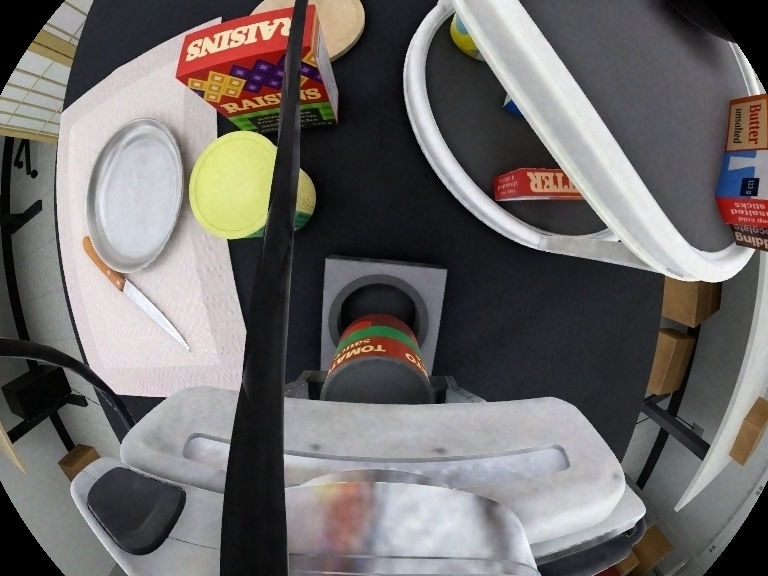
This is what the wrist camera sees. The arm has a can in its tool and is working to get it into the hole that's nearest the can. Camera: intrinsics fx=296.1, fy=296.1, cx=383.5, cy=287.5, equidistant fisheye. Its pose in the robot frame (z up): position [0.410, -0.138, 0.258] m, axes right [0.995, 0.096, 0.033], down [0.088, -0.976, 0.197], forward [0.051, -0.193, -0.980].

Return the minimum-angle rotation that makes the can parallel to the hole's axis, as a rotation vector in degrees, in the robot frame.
[0, 1, 0]

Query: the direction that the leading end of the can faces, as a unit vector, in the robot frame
[0.02, 0.00, -1.00]

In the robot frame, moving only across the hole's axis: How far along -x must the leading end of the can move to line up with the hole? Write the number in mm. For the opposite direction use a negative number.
+1.5

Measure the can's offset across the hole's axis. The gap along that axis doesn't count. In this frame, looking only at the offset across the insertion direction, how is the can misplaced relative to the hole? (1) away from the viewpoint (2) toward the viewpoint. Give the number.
1

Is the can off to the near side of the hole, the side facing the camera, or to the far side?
far

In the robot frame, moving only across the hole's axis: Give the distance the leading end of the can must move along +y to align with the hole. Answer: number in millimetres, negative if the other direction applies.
+20.4

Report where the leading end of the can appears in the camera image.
(378, 351)

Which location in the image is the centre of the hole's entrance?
(378, 324)

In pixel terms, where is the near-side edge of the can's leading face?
(376, 313)

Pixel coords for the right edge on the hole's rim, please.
(420, 322)

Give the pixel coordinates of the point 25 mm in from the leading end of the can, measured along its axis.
(377, 365)

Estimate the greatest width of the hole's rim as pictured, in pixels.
83

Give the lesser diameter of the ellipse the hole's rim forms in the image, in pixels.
78

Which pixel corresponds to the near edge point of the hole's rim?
(377, 283)

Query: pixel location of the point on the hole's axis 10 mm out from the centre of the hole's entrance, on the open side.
(378, 328)

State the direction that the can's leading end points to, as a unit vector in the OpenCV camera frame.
[-0.01, -0.19, 0.98]

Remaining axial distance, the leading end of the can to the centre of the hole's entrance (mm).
Hard to tell from this far: roughly 0 to 20 mm. A closer look would settle it.

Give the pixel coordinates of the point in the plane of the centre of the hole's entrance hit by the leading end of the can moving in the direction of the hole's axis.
(378, 347)

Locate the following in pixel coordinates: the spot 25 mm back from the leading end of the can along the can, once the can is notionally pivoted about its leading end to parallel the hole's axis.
(378, 365)
